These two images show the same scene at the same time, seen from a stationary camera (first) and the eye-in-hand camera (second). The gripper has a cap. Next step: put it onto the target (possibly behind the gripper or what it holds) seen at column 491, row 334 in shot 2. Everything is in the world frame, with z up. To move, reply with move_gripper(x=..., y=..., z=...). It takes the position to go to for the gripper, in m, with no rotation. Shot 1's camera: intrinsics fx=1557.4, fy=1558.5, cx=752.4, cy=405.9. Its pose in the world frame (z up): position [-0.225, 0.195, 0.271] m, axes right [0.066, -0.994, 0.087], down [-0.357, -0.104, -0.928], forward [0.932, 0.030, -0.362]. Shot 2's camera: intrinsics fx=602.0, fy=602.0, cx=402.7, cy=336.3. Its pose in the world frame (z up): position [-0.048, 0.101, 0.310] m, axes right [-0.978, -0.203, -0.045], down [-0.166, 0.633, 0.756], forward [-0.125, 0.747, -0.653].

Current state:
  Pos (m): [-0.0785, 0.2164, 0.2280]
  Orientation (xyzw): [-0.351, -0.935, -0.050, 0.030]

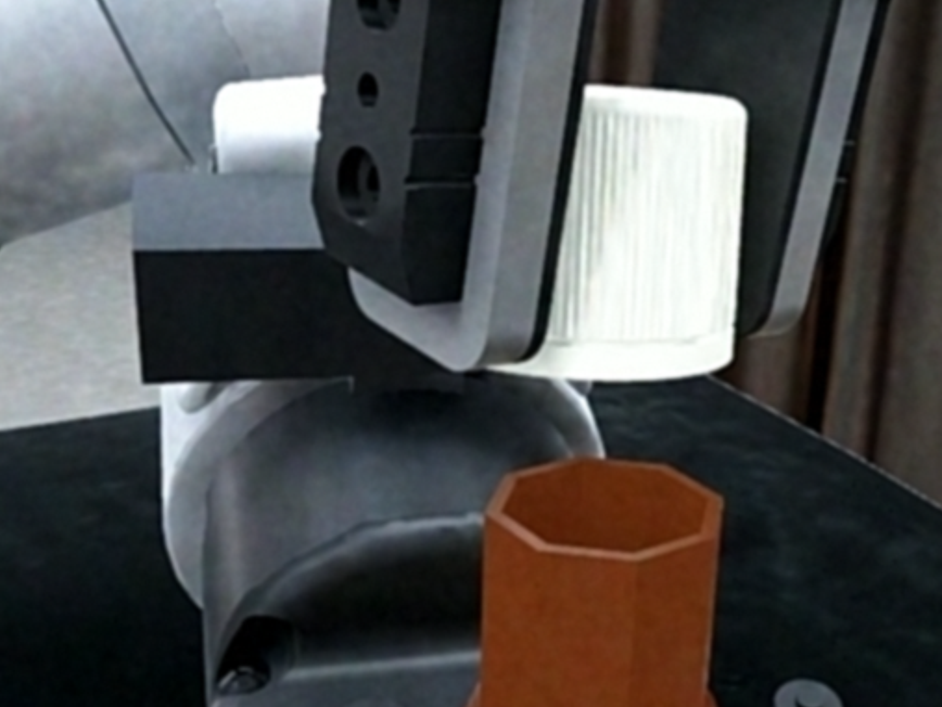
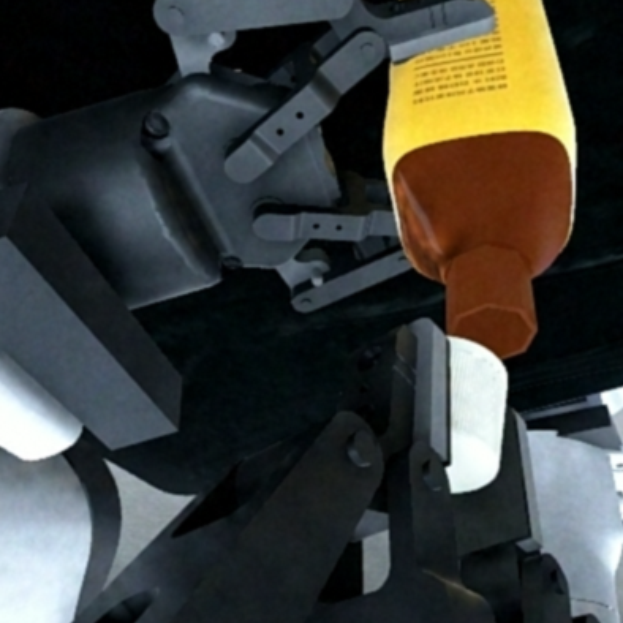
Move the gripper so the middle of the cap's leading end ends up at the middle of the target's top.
move_gripper(x=-0.0888, y=0.2121, z=0.2161)
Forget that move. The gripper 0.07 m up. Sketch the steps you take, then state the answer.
Now at [-0.0785, 0.2164, 0.2280]
Move by [0.0000, 0.0000, 0.0700]
x: -0.0785 + 0.0000 = -0.0785
y: 0.2164 + 0.0000 = 0.2164
z: 0.2280 + 0.0700 = 0.2980
Answer: move_gripper(x=-0.0785, y=0.2164, z=0.2980)
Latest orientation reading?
[-0.351, -0.935, -0.050, 0.030]
